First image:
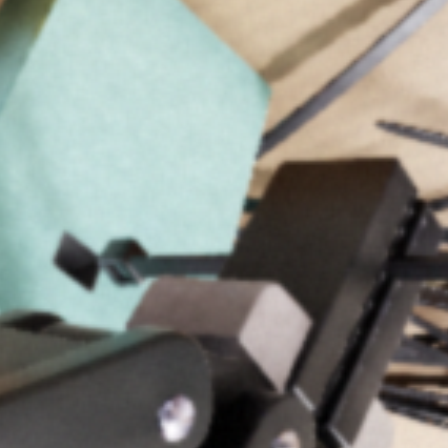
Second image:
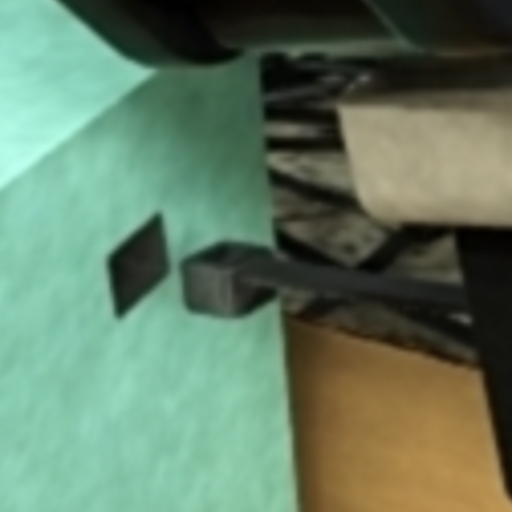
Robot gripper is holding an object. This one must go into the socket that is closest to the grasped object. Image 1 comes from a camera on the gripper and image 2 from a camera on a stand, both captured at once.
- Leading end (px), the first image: (110, 262)
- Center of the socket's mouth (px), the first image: (78, 261)
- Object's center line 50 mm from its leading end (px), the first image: (354, 262)
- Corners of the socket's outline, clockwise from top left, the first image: (65, 231), (102, 260), (91, 291), (52, 263)
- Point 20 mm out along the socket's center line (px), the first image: (154, 234)
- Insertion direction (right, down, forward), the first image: [-0.68, 0.42, 0.60]
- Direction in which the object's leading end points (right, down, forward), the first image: [-0.71, 0.19, 0.68]
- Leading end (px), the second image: (200, 274)
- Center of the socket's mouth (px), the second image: (139, 265)
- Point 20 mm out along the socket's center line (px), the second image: (318, 306)
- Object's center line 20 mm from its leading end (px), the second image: (369, 296)
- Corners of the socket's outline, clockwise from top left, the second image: (107, 257), (160, 212), (168, 272), (118, 319)
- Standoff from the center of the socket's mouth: 8.2 mm
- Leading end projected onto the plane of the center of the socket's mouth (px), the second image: (129, 258)
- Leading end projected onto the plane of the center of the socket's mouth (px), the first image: (81, 273)
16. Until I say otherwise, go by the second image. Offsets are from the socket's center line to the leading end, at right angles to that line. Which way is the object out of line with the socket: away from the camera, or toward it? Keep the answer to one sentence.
It is out of line toward the camera.
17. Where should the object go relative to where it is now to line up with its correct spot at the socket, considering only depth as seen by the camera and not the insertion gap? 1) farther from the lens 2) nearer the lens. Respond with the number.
1
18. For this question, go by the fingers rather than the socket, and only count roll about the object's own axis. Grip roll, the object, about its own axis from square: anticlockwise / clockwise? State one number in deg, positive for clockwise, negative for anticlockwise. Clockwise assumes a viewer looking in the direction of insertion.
5.3
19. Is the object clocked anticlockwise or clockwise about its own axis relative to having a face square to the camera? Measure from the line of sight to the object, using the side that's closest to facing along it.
Anticlockwise
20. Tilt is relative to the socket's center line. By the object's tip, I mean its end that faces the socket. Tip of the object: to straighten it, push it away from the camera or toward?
Toward
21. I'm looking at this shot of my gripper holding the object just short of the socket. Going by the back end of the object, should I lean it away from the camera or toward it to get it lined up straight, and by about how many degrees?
Away from the camera, 13.6°
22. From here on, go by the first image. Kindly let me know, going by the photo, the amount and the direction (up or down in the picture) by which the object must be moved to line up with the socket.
Up, 2.1 mm
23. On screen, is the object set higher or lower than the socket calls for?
lower
